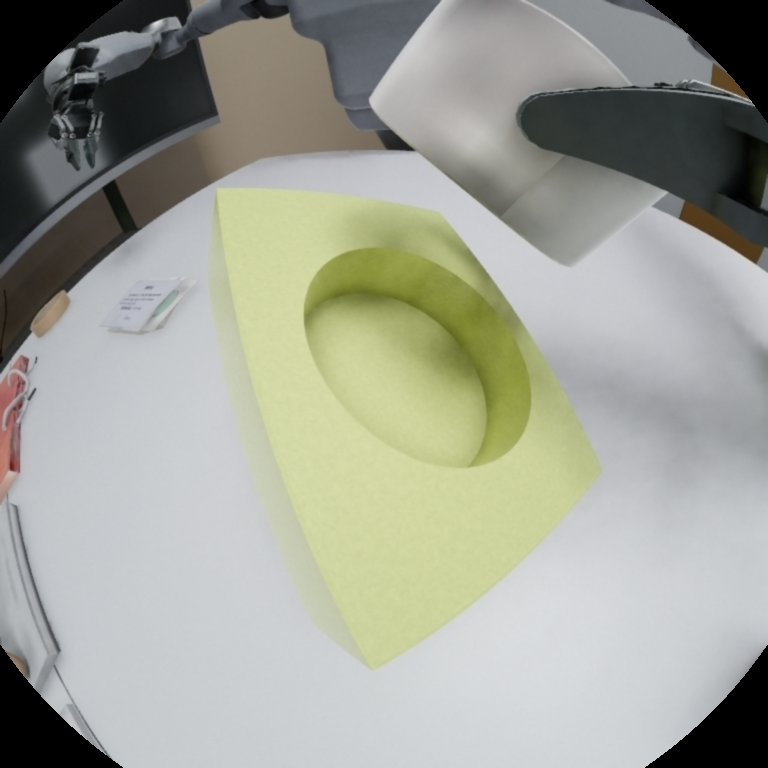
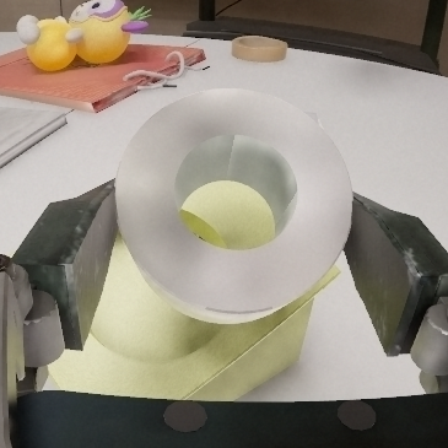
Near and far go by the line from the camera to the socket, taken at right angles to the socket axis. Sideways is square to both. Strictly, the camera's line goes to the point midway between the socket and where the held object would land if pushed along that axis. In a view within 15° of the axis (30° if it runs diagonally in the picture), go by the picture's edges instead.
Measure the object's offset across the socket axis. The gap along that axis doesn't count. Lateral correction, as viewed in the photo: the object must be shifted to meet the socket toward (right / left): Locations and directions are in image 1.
Right

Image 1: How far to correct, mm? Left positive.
-15.5 mm

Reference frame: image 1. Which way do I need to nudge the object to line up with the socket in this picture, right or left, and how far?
Right, 15.5 mm

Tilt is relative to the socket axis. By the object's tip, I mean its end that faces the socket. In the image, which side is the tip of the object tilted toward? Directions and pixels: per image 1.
Left

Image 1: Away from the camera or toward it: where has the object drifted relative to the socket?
Away from it

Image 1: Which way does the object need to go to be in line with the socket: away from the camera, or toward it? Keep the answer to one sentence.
It needs to go toward the camera.

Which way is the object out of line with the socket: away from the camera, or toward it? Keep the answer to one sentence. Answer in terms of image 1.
It is out of line away from the camera.
